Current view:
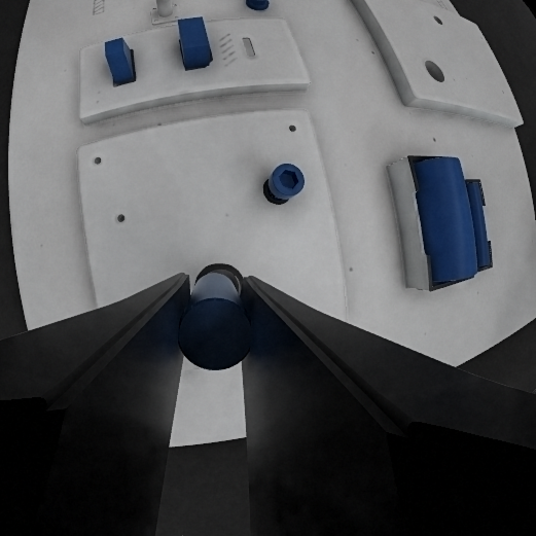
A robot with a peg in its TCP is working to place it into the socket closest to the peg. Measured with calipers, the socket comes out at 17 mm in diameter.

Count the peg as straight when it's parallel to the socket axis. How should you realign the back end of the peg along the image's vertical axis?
Tilt it up

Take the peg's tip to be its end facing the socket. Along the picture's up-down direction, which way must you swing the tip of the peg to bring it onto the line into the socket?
Downward

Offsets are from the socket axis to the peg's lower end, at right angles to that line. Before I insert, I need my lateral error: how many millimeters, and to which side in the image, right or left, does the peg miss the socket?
2.8 mm, left

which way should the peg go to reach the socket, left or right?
right

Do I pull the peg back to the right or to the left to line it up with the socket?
right
